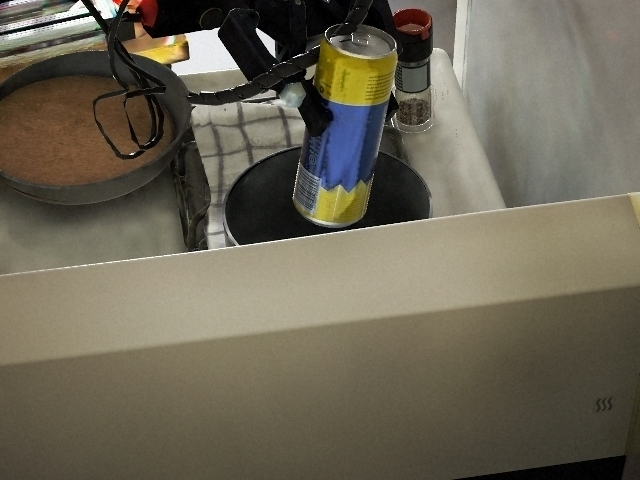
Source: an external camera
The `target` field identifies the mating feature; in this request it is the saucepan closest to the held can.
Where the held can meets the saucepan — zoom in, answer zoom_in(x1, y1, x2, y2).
zoom_in(140, 0, 520, 380)
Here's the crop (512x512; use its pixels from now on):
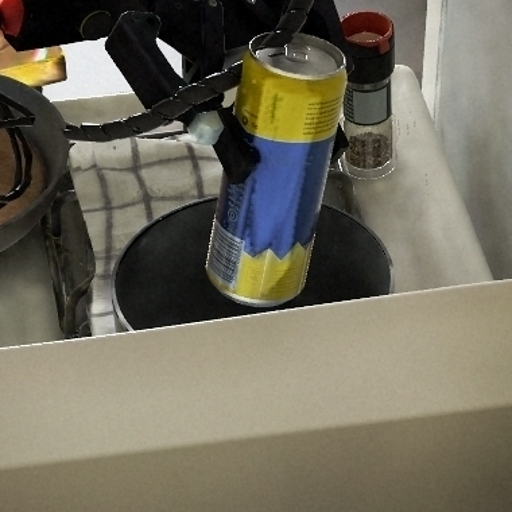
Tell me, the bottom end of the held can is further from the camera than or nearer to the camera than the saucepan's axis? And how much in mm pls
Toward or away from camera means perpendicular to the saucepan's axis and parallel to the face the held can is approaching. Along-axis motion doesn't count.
12.3 mm nearer
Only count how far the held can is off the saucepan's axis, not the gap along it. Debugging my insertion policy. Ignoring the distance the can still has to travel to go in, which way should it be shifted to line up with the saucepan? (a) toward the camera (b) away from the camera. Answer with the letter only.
b
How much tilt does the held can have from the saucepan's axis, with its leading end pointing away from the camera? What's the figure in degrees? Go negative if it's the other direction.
-8.8
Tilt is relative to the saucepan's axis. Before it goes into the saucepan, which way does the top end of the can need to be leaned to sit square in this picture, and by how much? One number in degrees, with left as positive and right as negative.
10.2°
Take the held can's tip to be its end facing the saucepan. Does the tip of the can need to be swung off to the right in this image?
Yes.
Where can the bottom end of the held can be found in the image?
(253, 285)
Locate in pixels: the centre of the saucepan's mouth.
(252, 278)
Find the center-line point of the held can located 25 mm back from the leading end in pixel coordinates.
(260, 248)
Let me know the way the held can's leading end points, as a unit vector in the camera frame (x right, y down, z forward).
[-0.16, 0.82, 0.55]
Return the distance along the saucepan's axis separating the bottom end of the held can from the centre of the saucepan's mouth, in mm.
5.4
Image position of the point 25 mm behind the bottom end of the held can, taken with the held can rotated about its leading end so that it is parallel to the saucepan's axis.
(252, 251)
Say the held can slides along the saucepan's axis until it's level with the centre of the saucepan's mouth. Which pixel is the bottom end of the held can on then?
(253, 292)
